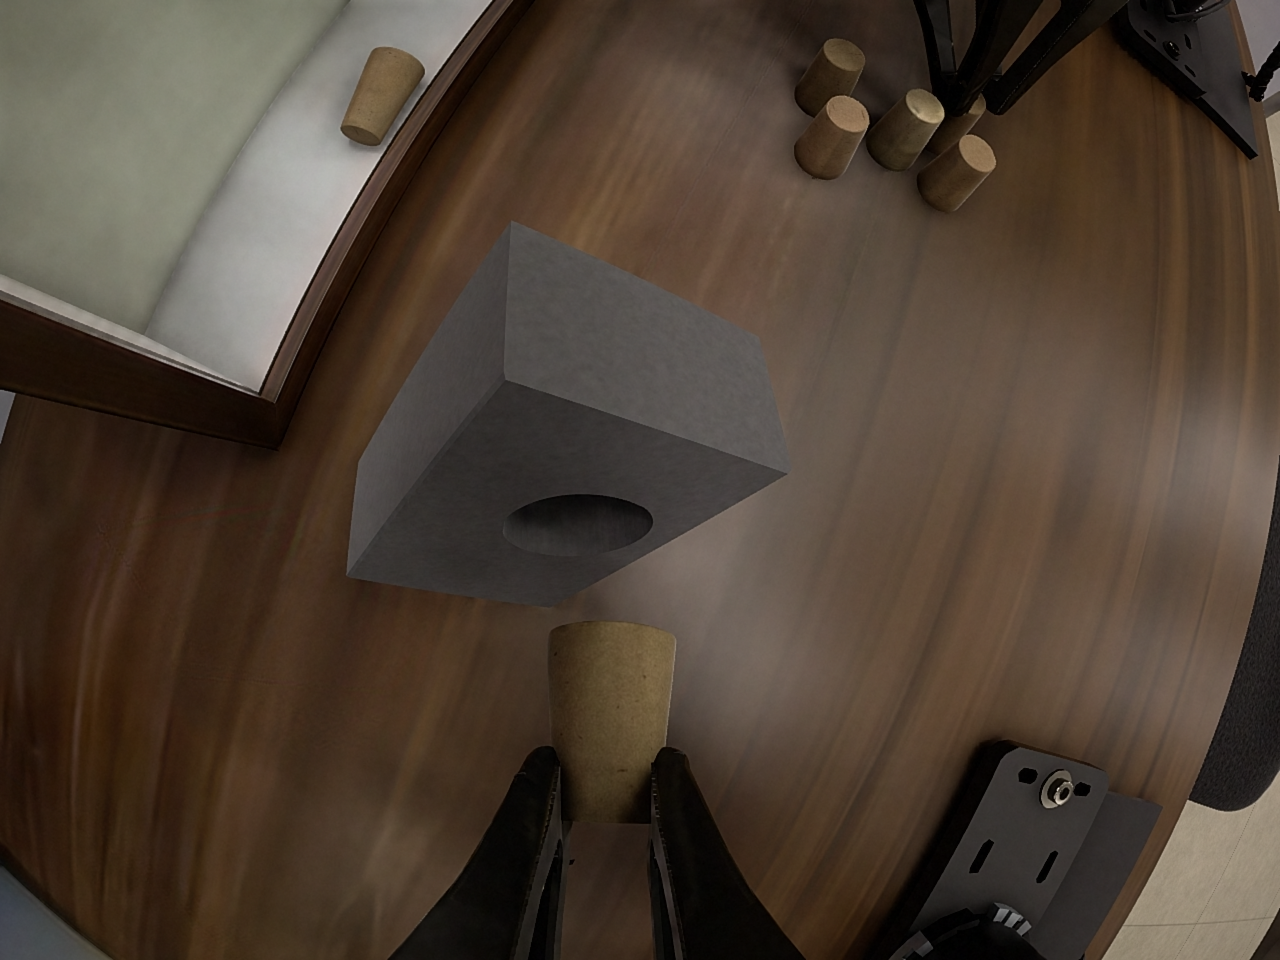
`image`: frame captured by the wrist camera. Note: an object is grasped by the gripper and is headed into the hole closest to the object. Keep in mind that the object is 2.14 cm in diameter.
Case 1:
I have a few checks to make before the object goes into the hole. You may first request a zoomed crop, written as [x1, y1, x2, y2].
[350, 300, 850, 800]
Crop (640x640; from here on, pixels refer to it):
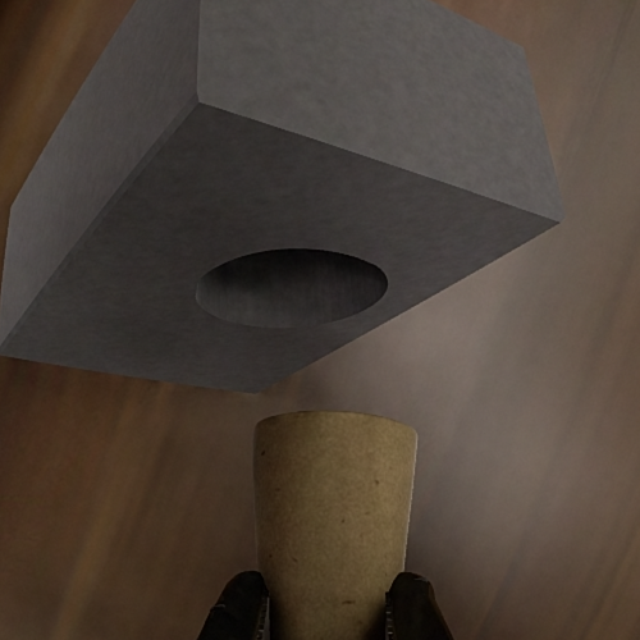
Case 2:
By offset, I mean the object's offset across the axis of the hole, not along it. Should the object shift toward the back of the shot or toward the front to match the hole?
Toward the front
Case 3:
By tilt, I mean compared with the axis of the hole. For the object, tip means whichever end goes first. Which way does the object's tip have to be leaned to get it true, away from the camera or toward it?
Toward
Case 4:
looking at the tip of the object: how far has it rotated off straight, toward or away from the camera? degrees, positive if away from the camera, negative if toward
+2°
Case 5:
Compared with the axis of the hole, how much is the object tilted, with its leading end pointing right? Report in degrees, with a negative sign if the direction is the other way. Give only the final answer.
7
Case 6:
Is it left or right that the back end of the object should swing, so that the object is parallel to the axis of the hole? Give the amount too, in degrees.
Right, 7°
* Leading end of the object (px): (334, 433)
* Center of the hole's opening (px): (291, 292)
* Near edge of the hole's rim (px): (286, 248)
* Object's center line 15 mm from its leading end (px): (331, 547)
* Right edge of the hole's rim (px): (388, 285)
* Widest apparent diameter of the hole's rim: 192 px
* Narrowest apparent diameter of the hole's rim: 79 px
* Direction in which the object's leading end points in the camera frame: [0.02, -0.87, 0.50]
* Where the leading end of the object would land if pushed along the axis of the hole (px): (323, 296)
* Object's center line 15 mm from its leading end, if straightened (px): (344, 547)
